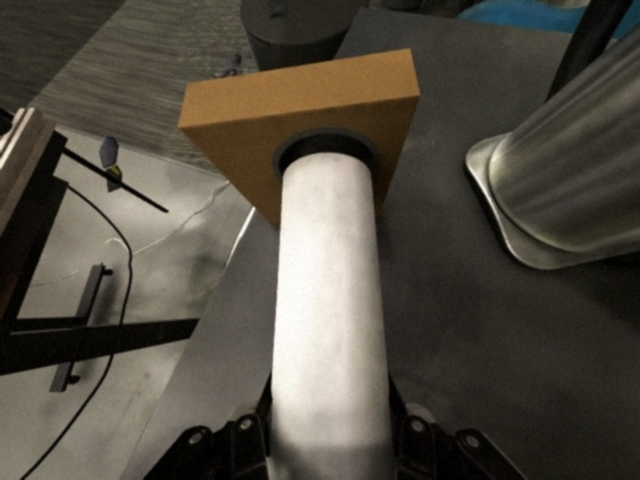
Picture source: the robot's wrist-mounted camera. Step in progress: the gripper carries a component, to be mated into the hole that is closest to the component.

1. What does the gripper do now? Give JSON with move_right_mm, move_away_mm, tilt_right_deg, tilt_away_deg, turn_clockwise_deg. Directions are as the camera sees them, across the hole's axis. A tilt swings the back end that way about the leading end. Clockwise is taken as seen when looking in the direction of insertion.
{"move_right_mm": -0.4, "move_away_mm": -2.8, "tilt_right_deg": 1, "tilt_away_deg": 0, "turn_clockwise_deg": 0}

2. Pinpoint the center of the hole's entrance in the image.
(325, 169)

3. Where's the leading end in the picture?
(326, 181)

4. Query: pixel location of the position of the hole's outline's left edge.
(279, 172)

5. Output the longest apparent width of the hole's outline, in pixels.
95

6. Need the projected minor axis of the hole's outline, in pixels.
60

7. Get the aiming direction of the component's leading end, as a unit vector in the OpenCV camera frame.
[0.00, -0.95, 0.30]

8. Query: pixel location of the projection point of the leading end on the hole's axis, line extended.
(326, 179)

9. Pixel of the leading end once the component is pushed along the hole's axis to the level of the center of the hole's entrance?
(326, 172)
